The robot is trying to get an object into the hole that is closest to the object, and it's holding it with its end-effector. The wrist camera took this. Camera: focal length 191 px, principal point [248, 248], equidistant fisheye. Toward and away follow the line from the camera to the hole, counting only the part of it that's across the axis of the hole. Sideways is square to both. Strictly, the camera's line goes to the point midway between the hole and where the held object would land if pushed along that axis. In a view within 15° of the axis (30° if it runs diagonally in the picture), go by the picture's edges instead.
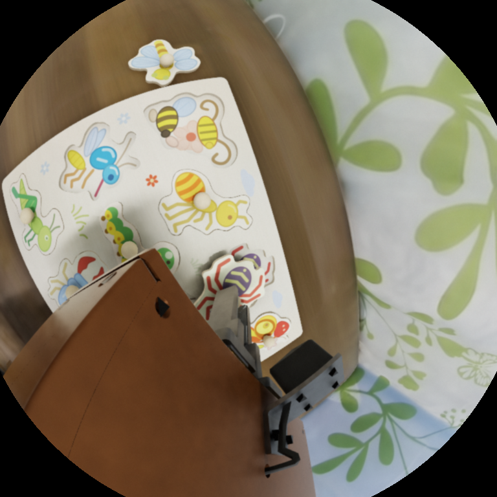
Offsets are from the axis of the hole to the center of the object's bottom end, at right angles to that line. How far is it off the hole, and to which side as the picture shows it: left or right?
17 mm to the left

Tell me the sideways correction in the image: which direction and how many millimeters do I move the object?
Right, 17 mm

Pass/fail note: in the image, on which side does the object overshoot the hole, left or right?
Left
